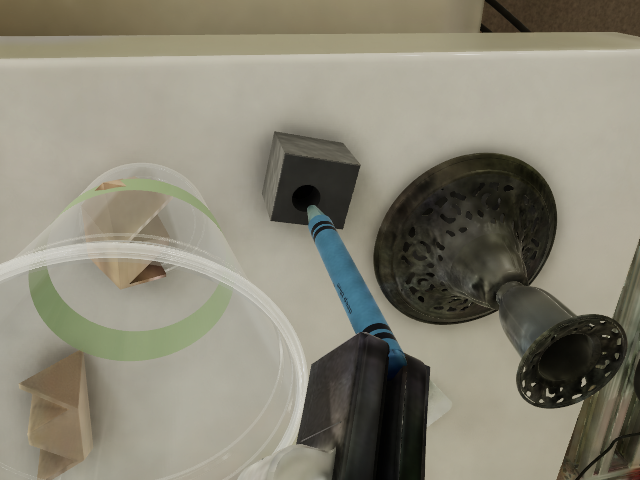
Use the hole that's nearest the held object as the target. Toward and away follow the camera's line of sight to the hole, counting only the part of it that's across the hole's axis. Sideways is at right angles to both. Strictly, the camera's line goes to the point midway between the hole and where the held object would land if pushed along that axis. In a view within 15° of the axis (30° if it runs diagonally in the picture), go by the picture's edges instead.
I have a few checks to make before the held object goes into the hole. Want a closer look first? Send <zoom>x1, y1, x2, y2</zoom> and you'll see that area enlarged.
<zoom>250, 120, 390, 260</zoom>
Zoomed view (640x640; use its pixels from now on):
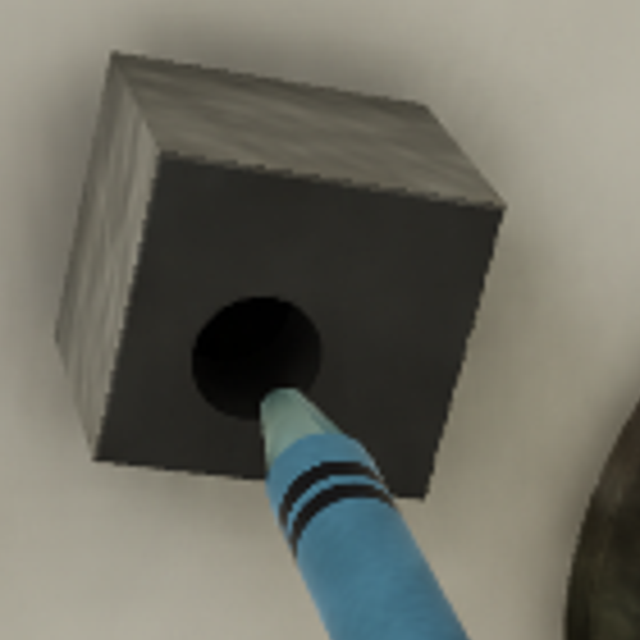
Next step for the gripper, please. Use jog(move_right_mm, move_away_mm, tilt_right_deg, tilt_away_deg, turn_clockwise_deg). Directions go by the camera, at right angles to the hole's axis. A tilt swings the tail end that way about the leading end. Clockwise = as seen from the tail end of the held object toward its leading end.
jog(-0.2, 6.7, 0, -1, 0)
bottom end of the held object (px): (282, 406)
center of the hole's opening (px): (257, 358)
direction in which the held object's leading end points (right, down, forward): [-0.22, -0.47, 0.85]
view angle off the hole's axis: 26°
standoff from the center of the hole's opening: 22.5 mm
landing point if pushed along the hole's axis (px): (226, 292)
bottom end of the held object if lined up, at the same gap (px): (314, 477)
